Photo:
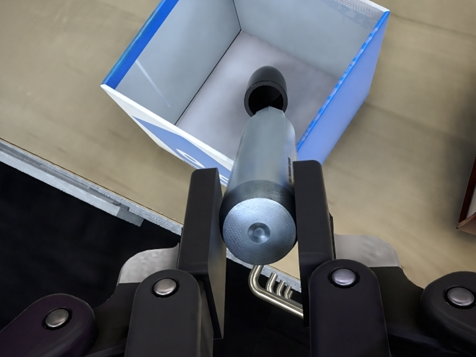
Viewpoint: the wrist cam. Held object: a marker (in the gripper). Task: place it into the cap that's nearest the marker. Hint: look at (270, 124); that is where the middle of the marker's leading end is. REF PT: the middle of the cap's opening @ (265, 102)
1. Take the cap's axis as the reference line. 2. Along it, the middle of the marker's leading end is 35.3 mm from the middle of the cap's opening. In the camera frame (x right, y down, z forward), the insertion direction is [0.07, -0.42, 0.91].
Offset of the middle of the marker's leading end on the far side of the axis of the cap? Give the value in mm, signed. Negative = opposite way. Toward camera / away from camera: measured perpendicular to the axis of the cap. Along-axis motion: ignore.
-0.7

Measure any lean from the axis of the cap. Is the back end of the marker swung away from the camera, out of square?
No

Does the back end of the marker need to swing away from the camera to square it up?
Yes

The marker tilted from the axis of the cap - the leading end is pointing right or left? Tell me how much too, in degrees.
1° right

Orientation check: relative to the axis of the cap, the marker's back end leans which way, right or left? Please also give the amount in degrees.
1° left

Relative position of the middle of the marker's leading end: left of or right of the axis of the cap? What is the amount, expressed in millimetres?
2.7 mm right

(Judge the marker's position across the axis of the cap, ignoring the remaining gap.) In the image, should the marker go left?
Yes
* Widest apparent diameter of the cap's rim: 35 px
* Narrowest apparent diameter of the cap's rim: 34 px
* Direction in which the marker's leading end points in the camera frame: [0.08, -0.32, 0.94]
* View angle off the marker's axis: 13°
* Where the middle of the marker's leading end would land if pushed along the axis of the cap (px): (271, 101)
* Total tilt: 6°
